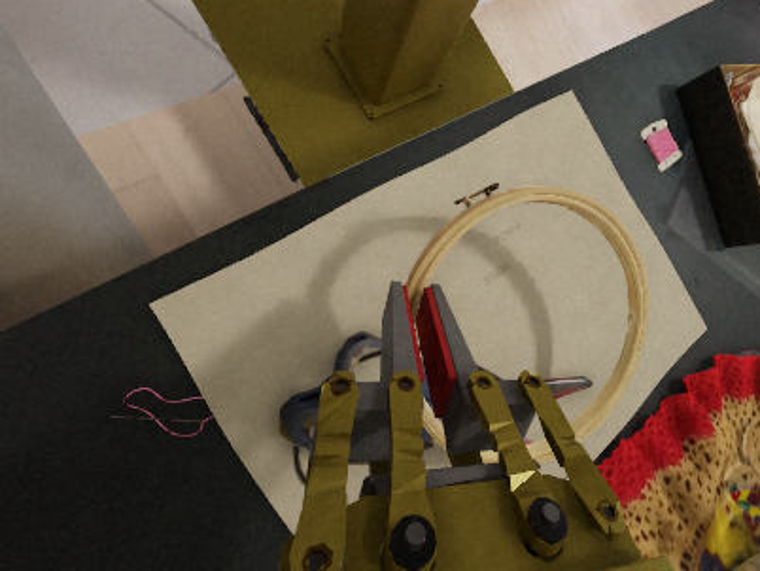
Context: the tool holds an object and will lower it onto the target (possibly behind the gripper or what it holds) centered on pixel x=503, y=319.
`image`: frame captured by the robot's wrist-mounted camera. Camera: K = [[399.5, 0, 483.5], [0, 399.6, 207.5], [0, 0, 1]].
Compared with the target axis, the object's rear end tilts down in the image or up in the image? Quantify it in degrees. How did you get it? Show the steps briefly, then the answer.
Leading end at [529, 319]
10 mm back along its center line: [537, 325]
If it were straight, that would be at [538, 320]
The difference has a component of 4.9 px down in the image
At about 1.91 px/mm, that's 4.9 / 1.91 = 2.6 mm
Its rear end leans asin(2.6 / 10) = 15° that way, so its leading end points up in the image
Final answer: 15° down
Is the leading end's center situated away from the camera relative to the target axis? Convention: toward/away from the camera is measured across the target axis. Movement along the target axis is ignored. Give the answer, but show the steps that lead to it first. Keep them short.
Leading end at [529, 319], target at [503, 319]
Gap along the axis ≈ 52.6 mm
Pushed straight on, it lands at [490, 315]
Its miss has a component of 12.7 px toward the camera
Scale that way ≈ 1.32 px/mm
Offset = 12.7 / 1.32 = 9.6 mm
Final answer: No
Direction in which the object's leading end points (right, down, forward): [-0.38, -0.07, 0.92]
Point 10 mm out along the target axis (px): [509, 320]
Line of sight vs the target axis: 26°
